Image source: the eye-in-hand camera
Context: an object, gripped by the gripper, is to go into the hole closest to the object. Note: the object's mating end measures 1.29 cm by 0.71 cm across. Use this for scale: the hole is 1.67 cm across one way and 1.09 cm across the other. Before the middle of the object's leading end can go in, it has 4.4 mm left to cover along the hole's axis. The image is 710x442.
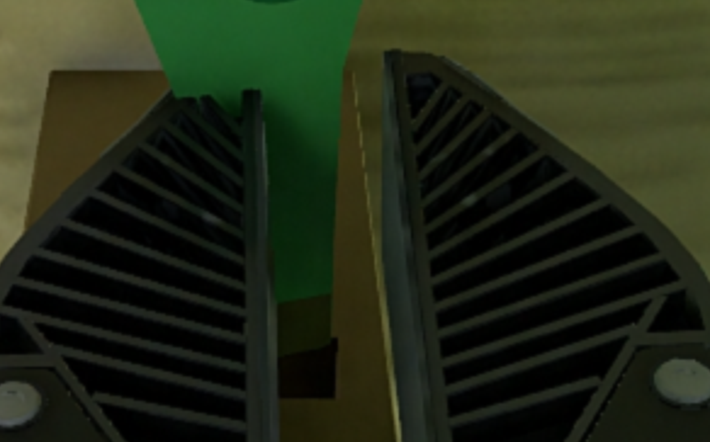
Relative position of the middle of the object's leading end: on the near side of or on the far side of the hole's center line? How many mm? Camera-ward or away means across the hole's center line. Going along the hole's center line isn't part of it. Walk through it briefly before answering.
Leading end at x=263, y=338, hole at x=264, y=367
Gap along the axis ≈ 4.4 mm
Pushed straight in, it lands at x=263, y=370
Its miss has a component of 3.8 px to the near side
Scale that way ≈ 5.73 px/mm
Offset = 3.8 / 5.73 = 0.7 mm
Final answer: 0.7 mm to the near side
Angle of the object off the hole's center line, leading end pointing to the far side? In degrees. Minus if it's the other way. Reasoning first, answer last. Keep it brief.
Leading end at x=263, y=338
30 mm back along its center line: x=261, y=131
If it were straight, that would be at x=267, y=102
The difference has a component of 25.7 px to the near side
At about 5.16 px/mm, that's 25.7 / 5.16 = 5.0 mm
Its tail end leans asin(5.0 / 30) = 10° that way, so its leading end points to the far side
Final answer: 10
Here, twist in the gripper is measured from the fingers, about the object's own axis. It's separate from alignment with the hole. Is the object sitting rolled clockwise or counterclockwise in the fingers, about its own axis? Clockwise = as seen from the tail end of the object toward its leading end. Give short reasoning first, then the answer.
Across its leading end, its midline runs from x=208, y=345 to x=318, y=332
Square in the fingers, that would run from x=207, y=339 to x=319, y=338
So it's rolled about 8° counterclockwise
Final answer: Counterclockwise
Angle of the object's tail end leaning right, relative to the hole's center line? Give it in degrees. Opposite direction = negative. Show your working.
Leading end at x=263, y=338
30 mm back along its center line: x=261, y=131
If it were straight, that would be at x=267, y=102
The difference has a component of 5.8 px left
At about 10.04 px/mm, that's 5.8 / 10.04 = 0.6 mm
Its tail end leans asin(0.6 / 30) = 1° that way, so its leading end points right
Final answer: -1
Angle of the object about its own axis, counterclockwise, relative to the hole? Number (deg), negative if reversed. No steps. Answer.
8
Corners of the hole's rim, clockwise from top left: x=190, y=336, x=337, y=337, x=342, y=399, x=188, y=398
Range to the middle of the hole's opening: 20.5 cm
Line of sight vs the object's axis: 43°
